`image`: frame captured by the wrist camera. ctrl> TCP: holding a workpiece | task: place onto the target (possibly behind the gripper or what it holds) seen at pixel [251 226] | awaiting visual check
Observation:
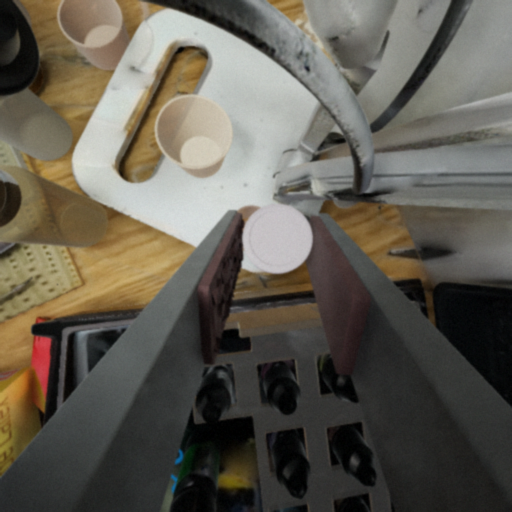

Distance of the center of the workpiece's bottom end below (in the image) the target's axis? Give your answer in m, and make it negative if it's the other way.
0.0096
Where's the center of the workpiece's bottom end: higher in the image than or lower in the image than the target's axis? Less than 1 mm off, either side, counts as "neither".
lower
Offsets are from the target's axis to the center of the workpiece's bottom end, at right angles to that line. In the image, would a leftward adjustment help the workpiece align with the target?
Yes
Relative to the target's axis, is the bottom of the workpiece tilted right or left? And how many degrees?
right, 7°
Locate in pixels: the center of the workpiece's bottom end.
(276, 240)
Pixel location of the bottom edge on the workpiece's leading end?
(276, 273)
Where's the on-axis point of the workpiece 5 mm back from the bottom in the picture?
(277, 238)
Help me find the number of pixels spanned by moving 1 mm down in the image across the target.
2.0
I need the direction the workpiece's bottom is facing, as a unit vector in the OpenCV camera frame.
[0.03, 0.09, 1.00]
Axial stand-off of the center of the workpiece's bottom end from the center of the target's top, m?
Can't tell exactly from nearly end-on: probably 0.0240 to 0.0370 m. A look from the side would settle it.
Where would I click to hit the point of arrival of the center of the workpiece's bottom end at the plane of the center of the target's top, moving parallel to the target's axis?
(264, 246)
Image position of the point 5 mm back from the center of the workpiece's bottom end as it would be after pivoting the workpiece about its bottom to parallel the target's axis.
(279, 239)
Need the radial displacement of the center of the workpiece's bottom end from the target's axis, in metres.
0.0116 m
